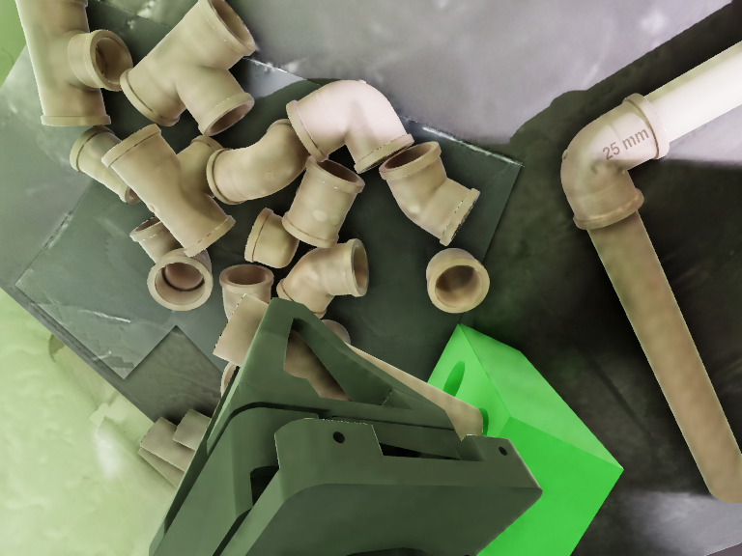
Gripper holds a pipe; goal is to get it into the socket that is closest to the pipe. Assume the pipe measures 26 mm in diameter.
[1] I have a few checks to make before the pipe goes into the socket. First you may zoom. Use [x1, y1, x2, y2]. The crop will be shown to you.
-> [310, 286, 580, 556]
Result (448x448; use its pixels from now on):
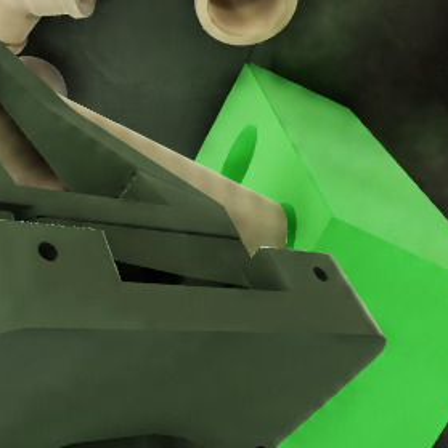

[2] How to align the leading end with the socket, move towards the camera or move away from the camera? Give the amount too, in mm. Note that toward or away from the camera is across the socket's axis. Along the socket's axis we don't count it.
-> towards, 1.6 mm

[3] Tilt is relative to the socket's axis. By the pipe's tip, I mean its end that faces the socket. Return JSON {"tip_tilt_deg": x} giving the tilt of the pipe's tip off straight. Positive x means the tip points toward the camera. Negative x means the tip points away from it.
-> {"tip_tilt_deg": -9}

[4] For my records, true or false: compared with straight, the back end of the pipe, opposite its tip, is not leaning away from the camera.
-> True

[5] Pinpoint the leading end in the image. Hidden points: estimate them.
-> (257, 250)

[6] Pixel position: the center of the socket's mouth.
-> (267, 256)

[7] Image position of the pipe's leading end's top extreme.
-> (275, 202)

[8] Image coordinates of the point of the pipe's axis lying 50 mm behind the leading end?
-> (88, 168)

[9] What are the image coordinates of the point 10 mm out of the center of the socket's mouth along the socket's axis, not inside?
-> (232, 240)

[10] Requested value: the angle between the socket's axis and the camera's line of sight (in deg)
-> 70 degrees

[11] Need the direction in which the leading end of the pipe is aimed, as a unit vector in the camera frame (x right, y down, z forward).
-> [0.87, 0.46, 0.17]

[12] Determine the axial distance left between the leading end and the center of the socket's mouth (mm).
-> 2.5 mm

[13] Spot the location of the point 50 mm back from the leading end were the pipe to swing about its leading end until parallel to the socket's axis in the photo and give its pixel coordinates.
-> (81, 168)

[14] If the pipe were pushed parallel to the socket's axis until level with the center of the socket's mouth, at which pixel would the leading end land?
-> (265, 254)
